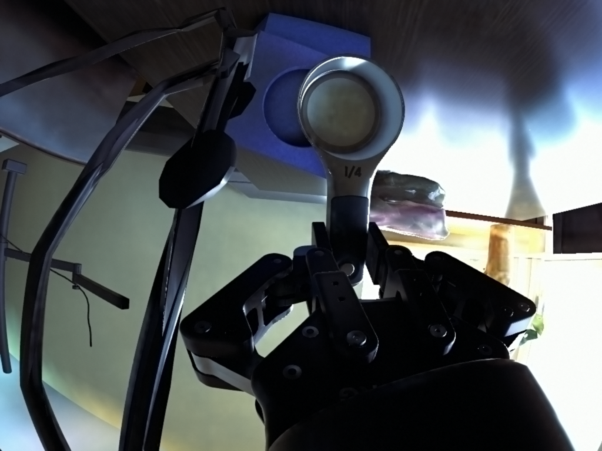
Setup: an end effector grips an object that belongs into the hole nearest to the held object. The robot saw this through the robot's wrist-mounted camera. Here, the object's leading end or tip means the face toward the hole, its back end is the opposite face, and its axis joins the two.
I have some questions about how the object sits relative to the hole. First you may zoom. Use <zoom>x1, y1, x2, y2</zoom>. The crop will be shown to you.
<zoom>240, 0, 450, 210</zoom>
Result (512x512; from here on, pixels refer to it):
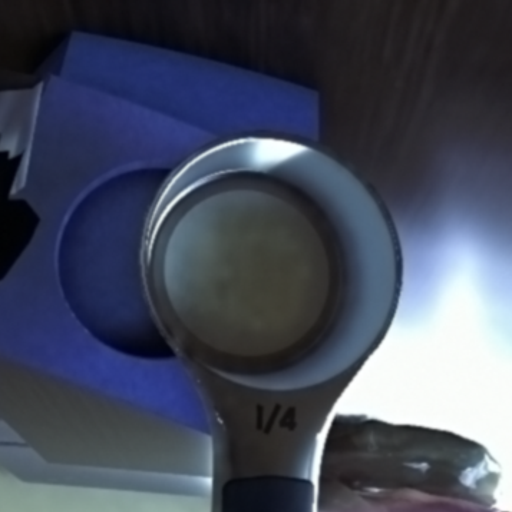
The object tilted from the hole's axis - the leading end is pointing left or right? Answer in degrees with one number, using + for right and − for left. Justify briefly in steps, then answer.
Leading end at (248, 272)
20 mm back along its center line: (272, 264)
If it were straight, that would be at (266, 267)
The difference has a component of 6.3 px right
At about 4.47 px/mm, that's 6.3 / 4.47 = 1.4 mm
Its back end leans asin(1.4 / 20) = 4° that way, so its leading end points left
So: -4
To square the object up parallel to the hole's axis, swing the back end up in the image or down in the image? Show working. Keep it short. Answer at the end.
Leading end at (248, 272)
20 mm back along its center line: (272, 264)
If it were straight, that would be at (266, 267)
The difference has a component of 3.3 px up in the image
At about 4.46 px/mm, that's 3.3 / 4.46 = 0.7 mm
Its back end leans asin(0.7 / 20) = 2° that way, so its leading end points down in the image
So: down
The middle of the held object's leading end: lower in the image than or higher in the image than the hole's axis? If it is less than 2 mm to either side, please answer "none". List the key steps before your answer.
Leading end at (248, 272), hole at (160, 258)
Gap along the axis ≈ 17.1 mm
Pushed straight in, it lands at (235, 276)
Its miss has a component of 15.7 px down in the image
Scale that way ≈ 3.63 px/mm
Offset = 15.7 / 3.63 = 4.3 mm
So: lower
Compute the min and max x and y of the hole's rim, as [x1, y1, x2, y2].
[55, 159, 262, 360]
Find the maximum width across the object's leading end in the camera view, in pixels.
211 px
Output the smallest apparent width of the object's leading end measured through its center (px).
201 px
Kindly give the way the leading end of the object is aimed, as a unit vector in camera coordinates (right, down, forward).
[-0.13, -0.29, 0.95]
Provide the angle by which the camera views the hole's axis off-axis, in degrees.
6°
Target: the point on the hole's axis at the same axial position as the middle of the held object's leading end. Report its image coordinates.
(165, 252)
